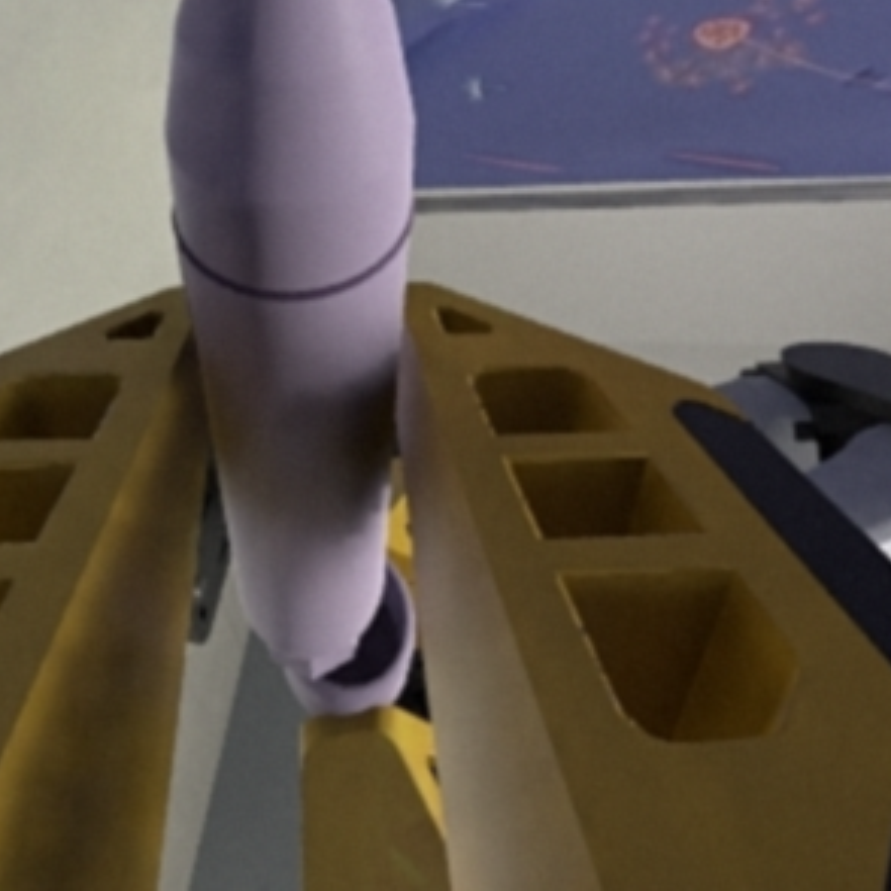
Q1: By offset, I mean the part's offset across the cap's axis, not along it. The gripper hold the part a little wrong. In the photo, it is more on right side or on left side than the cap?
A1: Left side
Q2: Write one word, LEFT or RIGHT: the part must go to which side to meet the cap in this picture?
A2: RIGHT
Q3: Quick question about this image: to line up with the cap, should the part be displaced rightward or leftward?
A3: It should be displaced rightward.
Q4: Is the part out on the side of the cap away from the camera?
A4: No
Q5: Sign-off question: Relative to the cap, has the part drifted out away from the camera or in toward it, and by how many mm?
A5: In toward the camera, 2 mm
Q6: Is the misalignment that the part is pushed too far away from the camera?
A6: No
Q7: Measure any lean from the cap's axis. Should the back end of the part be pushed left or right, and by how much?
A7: Right, 3°
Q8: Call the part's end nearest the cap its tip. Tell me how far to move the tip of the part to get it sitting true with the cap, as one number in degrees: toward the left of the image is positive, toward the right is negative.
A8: 3°
